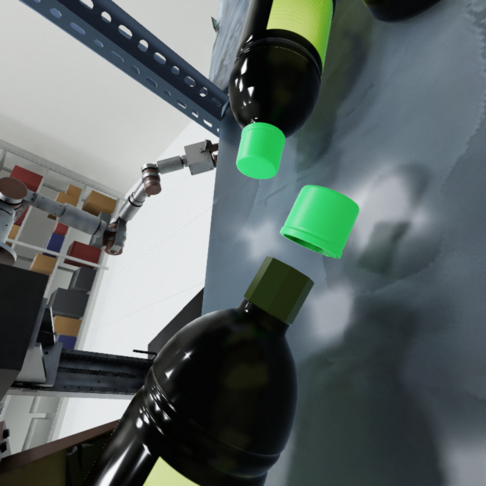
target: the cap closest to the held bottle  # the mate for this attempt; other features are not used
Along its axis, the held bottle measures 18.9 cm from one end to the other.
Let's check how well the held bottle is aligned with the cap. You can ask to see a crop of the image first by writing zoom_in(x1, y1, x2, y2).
zoom_in(170, 180, 430, 440)
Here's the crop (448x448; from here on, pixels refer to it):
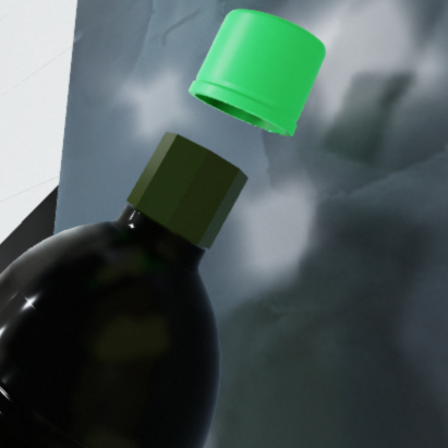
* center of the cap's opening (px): (238, 113)
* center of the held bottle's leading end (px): (206, 154)
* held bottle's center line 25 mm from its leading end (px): (160, 236)
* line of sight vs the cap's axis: 84°
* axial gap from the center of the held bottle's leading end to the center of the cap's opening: 13.7 mm
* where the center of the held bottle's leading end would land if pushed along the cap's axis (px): (227, 107)
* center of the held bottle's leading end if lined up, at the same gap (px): (217, 159)
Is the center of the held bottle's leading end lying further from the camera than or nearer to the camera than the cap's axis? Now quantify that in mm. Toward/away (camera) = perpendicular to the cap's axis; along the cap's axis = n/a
Unclear from this view: probably between 8.0 mm nearer and 5.0 mm further. A closer look or another angle would help.
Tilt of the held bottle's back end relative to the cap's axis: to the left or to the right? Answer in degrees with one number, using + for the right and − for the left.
-4
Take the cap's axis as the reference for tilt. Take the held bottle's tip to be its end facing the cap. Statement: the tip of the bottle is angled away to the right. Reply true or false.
true
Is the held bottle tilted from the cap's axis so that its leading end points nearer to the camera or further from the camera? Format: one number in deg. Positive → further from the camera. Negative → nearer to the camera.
6
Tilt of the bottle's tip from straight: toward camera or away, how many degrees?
Away, 6°
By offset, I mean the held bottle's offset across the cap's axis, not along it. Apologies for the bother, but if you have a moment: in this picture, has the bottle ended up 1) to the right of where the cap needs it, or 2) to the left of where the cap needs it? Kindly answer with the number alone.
2
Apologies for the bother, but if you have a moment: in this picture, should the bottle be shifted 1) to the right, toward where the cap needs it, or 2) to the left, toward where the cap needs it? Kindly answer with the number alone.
1
